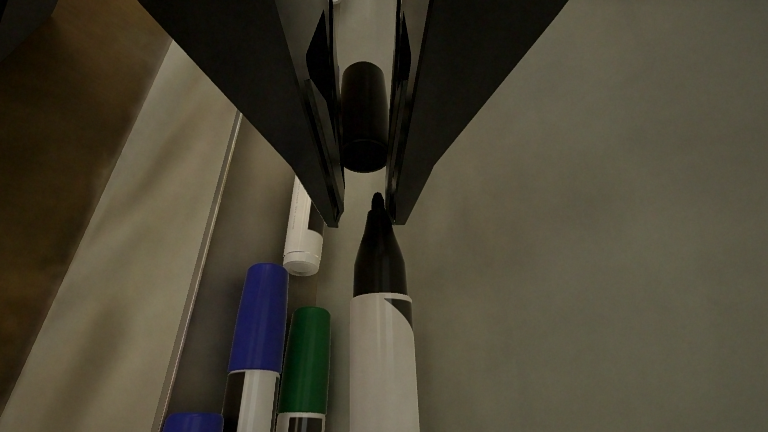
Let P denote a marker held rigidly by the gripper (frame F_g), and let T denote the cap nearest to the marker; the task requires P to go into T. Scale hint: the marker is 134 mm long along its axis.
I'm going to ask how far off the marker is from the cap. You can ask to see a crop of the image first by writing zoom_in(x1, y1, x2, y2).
zoom_in(310, 100, 520, 310)
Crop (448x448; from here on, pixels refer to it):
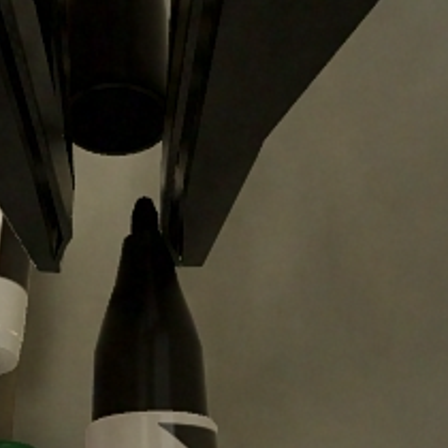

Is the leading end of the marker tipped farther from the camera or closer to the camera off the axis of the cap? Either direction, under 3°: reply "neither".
closer

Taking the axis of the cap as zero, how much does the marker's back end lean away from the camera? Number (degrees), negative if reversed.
7

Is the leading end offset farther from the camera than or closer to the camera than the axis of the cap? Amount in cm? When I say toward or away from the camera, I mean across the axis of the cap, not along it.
farther, 0.30 cm

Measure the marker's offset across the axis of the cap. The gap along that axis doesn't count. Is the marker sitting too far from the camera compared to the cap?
Yes

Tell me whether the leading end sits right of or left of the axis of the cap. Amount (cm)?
right, 0.43 cm

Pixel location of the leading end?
[144, 195]

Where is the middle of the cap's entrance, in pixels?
[115, 120]

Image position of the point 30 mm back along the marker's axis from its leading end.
[150, 392]

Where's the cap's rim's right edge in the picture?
[165, 120]

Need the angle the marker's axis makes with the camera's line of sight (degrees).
62°

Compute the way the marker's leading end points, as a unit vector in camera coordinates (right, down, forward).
[-0.03, -0.91, 0.42]

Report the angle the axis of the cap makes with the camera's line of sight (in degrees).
49°

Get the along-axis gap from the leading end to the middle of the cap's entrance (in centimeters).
1.19 cm

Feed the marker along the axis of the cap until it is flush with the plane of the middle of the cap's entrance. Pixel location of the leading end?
[143, 133]
